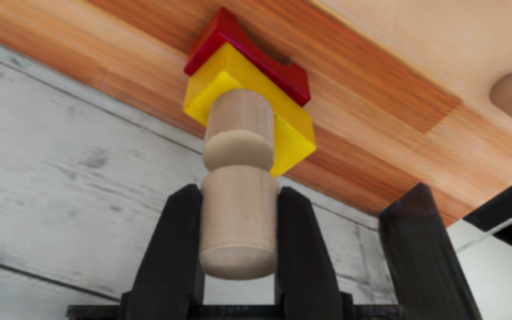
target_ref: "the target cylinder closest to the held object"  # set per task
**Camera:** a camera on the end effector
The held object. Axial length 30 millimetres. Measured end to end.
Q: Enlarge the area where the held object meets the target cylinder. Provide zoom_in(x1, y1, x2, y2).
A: zoom_in(160, 90, 390, 320)
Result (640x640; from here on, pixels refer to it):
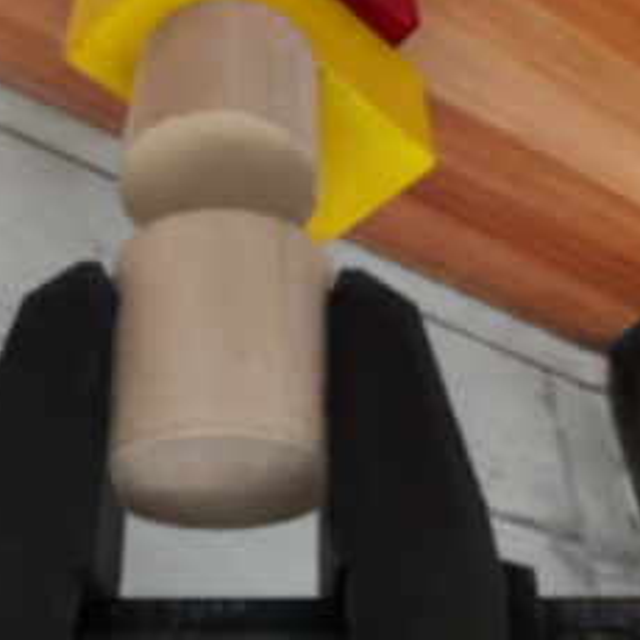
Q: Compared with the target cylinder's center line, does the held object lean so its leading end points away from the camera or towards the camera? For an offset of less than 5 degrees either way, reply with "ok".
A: Towards
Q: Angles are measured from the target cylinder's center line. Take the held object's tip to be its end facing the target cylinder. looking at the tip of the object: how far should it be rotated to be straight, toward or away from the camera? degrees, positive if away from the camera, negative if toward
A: +11°
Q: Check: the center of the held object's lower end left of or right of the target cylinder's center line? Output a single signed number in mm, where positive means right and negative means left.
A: 1.3
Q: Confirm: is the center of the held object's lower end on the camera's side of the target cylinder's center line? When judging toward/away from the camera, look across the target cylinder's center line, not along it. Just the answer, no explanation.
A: No
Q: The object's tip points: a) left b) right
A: a
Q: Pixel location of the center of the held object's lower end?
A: [222, 271]
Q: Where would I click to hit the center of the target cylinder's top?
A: [218, 192]
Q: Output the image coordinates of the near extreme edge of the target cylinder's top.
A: [223, 110]
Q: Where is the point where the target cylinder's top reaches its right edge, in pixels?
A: [319, 198]
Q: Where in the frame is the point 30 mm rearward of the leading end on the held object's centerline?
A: [219, 486]
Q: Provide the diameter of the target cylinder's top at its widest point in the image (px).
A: 201 px
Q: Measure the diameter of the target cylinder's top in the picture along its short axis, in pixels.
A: 152 px
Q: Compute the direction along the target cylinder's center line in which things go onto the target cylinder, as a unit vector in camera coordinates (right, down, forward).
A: [0.01, -0.66, 0.75]
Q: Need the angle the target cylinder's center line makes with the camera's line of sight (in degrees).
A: 41 degrees
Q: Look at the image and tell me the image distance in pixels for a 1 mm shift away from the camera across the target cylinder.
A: 5.3
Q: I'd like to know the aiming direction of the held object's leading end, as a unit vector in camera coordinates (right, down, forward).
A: [-0.01, -0.80, 0.61]
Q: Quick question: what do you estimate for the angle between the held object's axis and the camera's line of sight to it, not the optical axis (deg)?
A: 57 degrees
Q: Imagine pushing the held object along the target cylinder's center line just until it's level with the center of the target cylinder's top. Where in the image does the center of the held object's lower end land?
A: [226, 206]
